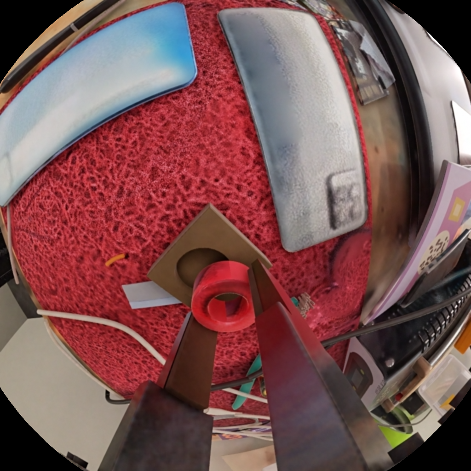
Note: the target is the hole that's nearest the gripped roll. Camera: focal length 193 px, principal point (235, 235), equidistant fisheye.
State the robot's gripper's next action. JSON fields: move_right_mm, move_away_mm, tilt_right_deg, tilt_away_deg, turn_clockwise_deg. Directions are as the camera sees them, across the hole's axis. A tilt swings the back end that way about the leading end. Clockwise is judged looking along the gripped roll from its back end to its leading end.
{"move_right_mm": -10.4, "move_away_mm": -1.4, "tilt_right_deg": 3, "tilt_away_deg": -4, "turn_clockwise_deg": 0}
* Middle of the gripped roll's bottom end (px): (226, 287)
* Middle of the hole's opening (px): (203, 275)
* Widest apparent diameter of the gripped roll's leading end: 64 px
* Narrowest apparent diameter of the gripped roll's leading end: 51 px
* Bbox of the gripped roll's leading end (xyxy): [193, 260, 257, 310]
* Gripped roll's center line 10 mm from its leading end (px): (227, 301)
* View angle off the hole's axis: 29°
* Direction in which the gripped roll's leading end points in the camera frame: [-0.11, -0.37, 0.92]
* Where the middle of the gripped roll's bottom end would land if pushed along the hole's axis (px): (223, 275)
